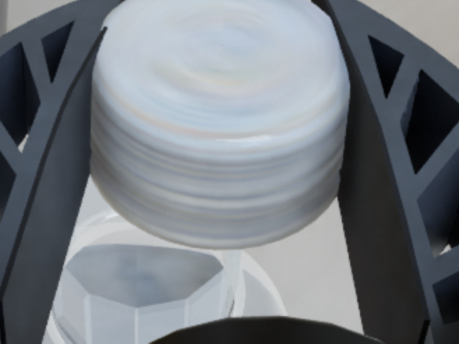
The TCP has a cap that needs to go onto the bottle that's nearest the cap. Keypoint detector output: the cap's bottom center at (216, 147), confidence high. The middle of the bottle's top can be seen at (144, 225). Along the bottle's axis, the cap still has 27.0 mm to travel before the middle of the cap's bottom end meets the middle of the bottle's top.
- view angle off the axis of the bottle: 36°
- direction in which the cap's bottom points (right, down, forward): [-0.04, 0.83, 0.55]
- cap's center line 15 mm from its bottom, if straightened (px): (221, 79)
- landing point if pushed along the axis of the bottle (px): (208, 249)
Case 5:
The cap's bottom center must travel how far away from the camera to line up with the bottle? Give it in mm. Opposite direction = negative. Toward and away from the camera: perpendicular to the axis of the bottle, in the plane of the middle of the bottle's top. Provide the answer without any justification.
5
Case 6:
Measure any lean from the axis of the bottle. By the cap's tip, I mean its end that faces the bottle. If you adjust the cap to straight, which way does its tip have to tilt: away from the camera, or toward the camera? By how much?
Away from the camera, 4 degrees
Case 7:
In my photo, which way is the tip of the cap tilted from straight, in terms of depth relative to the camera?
Toward the camera
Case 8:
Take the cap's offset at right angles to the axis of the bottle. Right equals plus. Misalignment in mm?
12 mm
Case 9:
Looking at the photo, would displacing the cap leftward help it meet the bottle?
Yes
